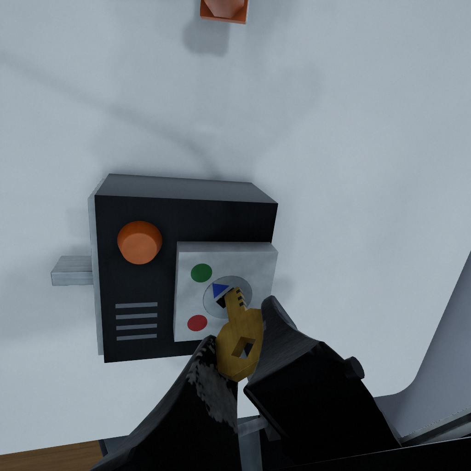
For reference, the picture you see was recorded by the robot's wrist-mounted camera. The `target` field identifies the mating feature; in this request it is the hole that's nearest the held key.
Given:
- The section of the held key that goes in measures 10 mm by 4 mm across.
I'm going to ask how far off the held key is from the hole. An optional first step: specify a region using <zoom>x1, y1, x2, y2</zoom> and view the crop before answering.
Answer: <zoom>190, 260, 310, 380</zoom>
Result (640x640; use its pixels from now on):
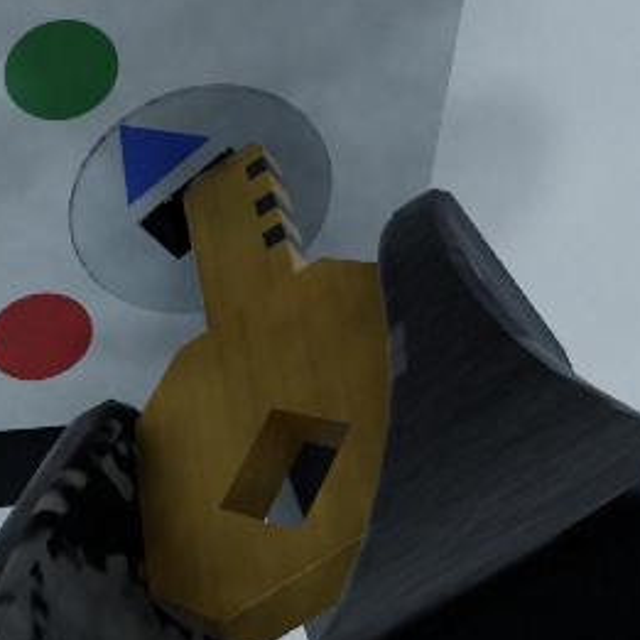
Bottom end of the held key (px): (227, 165)
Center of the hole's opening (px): (203, 203)
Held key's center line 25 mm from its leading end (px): (264, 325)
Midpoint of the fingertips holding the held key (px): (321, 408)
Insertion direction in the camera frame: [-0.24, -0.38, 0.89]
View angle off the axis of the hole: 37°
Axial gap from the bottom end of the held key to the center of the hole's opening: 6.2 mm
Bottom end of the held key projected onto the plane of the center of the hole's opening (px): (213, 134)
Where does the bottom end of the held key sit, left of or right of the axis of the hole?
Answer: Right
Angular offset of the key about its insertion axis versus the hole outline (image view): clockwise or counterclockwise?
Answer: clockwise
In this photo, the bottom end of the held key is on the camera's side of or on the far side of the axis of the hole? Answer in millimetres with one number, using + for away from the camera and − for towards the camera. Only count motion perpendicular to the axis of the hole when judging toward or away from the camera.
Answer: -8.0
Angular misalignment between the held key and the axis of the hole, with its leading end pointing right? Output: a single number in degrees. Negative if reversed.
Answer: 6
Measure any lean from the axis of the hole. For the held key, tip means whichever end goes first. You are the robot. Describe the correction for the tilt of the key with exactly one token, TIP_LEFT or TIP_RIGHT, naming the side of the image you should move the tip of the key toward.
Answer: TIP_LEFT
